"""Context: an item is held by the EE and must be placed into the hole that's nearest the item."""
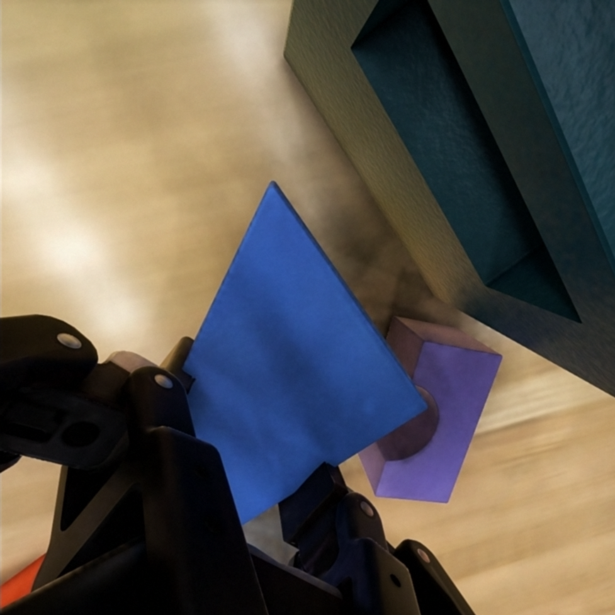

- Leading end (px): (349, 290)
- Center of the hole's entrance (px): (459, 177)
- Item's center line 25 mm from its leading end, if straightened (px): (282, 340)
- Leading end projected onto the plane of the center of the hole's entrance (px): (446, 218)
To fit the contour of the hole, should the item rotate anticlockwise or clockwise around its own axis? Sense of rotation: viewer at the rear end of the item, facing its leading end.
Anticlockwise
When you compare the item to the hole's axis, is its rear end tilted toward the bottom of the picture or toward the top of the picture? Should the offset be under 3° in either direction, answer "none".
none
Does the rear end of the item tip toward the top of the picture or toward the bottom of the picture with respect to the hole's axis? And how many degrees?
2° up
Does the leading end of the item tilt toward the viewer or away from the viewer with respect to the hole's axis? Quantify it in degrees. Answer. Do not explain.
4° toward
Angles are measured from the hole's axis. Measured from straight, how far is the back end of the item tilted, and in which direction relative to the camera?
4°, away from the camera
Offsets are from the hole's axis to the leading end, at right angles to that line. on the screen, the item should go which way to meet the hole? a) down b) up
b
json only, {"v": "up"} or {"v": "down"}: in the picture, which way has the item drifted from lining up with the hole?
{"v": "down"}
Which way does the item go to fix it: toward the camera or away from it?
Toward the camera, 22 mm.
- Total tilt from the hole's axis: 4°
